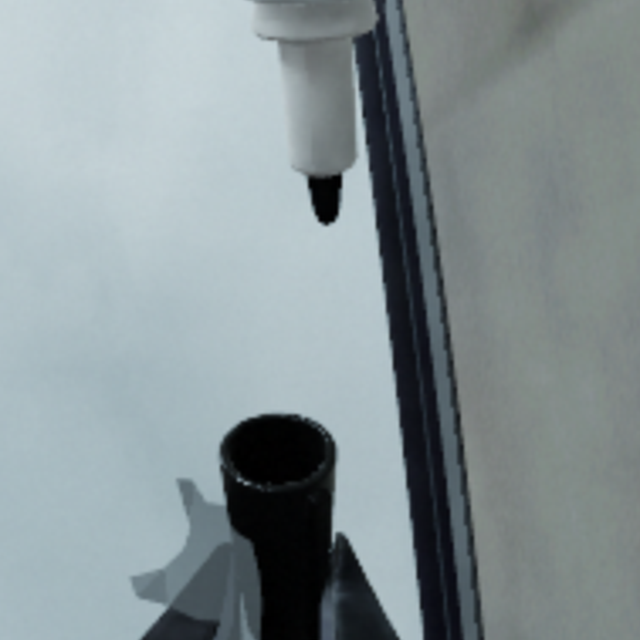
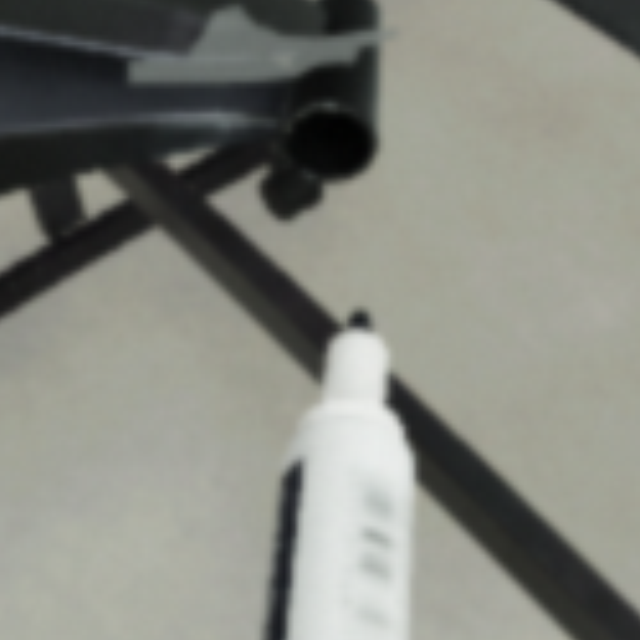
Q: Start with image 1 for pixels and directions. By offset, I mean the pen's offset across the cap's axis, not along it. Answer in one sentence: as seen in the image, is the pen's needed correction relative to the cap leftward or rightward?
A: Its needed correction is leftward.
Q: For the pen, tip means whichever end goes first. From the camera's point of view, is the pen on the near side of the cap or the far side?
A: The far side.
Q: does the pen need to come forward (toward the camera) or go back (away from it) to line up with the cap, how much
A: forward, 7.5 mm
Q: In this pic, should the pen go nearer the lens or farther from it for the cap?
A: Nearer
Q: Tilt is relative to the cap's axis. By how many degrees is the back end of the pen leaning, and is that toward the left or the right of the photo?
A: 4°, toward the left.
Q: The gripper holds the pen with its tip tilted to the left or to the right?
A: The tip is tilted to the right.
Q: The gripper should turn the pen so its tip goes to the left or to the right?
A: So the tip goes to the left.
